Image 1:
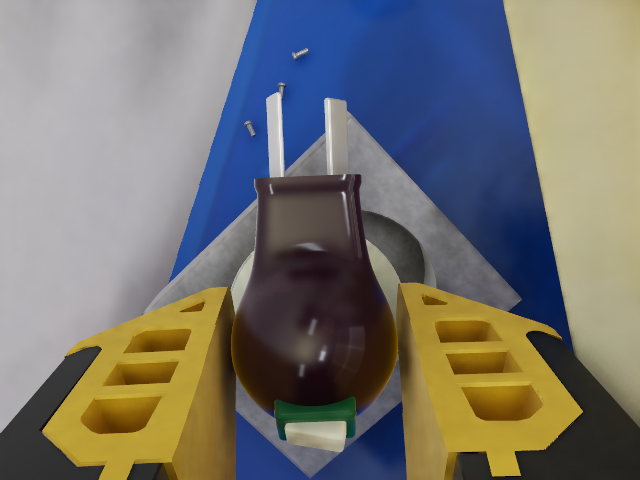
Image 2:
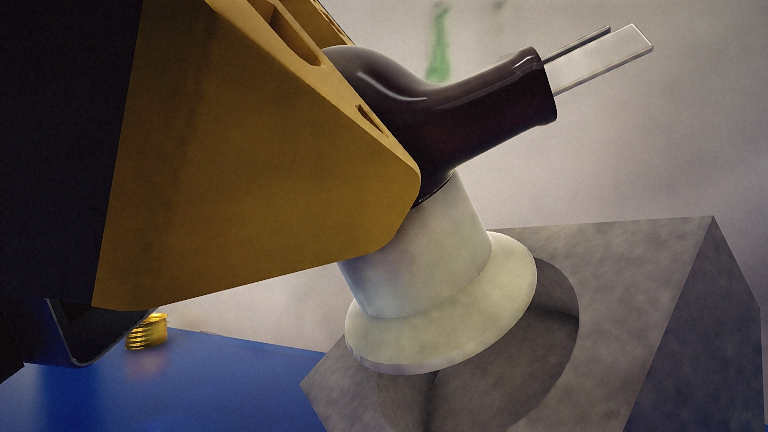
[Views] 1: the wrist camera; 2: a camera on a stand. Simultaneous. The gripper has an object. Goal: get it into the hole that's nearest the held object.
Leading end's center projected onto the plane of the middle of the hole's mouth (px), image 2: (449, 311)
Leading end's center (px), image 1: (316, 313)
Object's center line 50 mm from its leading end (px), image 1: (313, 353)
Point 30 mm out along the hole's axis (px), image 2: (381, 233)
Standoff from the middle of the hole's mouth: 6.4 mm
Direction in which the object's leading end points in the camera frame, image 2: [0.44, 0.85, 0.30]
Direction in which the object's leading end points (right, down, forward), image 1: [0.01, -0.04, 1.00]
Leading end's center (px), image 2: (434, 293)
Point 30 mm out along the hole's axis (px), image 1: (355, 335)

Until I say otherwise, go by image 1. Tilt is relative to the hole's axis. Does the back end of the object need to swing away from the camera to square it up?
Yes
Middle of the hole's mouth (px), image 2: (463, 331)
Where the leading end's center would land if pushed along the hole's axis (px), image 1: (317, 305)
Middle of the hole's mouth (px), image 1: (349, 294)
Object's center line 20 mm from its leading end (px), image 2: (400, 226)

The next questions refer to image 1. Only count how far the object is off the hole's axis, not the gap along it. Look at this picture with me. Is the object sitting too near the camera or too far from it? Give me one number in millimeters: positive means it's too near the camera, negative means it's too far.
-2.6 mm

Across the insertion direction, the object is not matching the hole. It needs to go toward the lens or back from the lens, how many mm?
Toward the lens, 2.6 mm.
